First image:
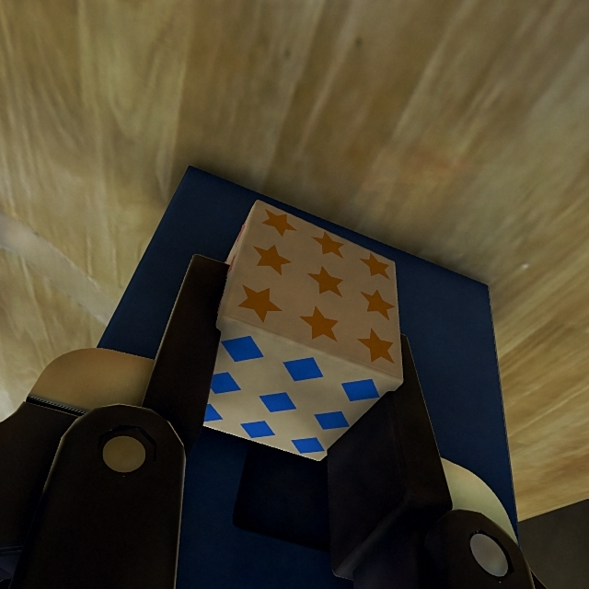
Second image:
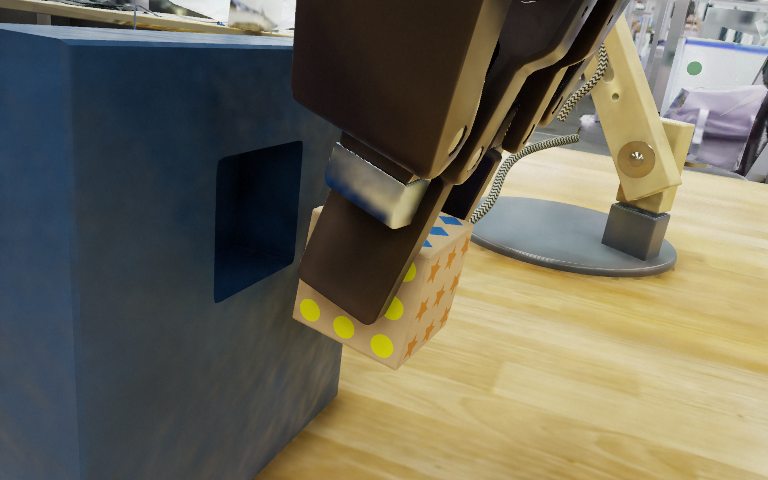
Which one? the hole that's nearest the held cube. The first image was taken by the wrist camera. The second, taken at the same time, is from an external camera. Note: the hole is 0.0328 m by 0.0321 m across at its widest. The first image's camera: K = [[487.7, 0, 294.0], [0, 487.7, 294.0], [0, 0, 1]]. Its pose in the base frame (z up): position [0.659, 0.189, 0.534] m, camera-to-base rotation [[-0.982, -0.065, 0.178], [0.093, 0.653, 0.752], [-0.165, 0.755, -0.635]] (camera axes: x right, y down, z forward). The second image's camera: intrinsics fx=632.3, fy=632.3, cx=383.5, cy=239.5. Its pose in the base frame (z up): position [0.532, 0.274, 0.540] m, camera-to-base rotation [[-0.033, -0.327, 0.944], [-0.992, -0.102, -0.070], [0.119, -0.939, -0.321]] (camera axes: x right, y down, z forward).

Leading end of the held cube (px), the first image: [258, 377]
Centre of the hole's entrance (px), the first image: [320, 466]
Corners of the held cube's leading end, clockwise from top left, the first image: [206, 301], [325, 348], [317, 465], [168, 417]
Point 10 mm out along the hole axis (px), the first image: [340, 451]
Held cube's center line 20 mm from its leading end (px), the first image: [299, 320]
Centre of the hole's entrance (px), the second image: [260, 217]
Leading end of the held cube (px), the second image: [332, 247]
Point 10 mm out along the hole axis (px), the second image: [298, 227]
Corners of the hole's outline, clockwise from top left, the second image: [217, 158], [303, 139], [294, 262], [212, 306]
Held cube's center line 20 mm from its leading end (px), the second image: [400, 278]
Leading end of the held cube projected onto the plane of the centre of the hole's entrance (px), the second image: [301, 239]
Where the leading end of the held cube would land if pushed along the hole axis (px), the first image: [246, 395]
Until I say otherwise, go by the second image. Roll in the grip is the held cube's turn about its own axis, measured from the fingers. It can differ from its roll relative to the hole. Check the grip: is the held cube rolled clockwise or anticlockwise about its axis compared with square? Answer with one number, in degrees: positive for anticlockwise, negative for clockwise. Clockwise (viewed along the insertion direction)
0.2
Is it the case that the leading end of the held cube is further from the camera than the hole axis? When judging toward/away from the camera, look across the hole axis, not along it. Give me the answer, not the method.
Yes
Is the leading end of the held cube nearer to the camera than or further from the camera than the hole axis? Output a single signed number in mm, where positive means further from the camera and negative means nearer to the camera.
22
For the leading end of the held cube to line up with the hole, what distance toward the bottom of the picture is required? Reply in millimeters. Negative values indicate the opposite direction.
-2
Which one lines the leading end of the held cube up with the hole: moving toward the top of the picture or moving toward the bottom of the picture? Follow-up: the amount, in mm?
2 mm up
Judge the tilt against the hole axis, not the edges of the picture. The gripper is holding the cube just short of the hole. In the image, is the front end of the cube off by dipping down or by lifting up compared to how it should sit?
up
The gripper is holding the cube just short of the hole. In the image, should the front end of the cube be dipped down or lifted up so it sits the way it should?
down
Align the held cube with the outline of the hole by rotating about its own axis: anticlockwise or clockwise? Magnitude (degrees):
0.9 degrees clockwise
